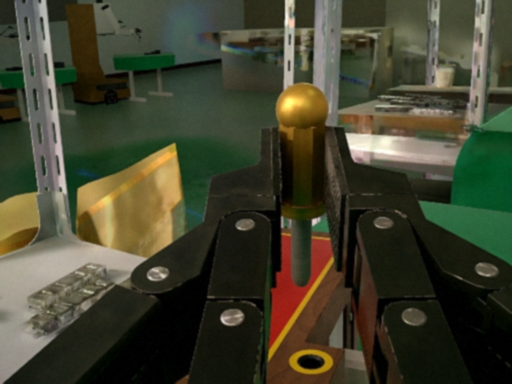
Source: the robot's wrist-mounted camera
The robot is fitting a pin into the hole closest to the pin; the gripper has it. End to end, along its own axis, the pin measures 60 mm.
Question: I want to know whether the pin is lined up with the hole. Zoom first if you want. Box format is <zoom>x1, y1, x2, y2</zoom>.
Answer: <zoom>190, 154, 420, 384</zoom>
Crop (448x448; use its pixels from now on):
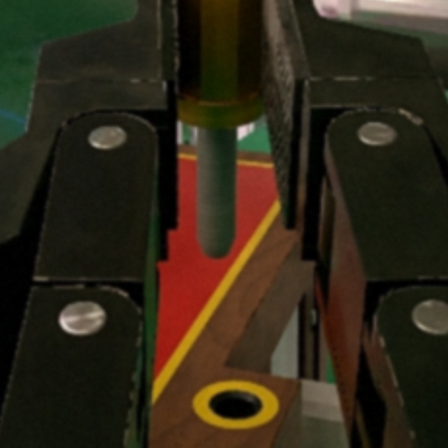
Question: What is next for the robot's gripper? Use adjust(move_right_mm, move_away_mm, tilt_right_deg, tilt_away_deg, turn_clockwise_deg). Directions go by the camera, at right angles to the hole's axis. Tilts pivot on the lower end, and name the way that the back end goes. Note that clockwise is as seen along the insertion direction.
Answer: adjust(2.7, -5.8, -1, 5, 0)
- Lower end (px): [215, 253]
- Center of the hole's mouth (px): [235, 404]
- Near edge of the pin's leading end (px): [215, 261]
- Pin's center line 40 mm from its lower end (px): [217, 4]
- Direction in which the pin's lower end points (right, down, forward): [0.02, 0.92, 0.38]
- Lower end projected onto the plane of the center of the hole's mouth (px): [217, 383]
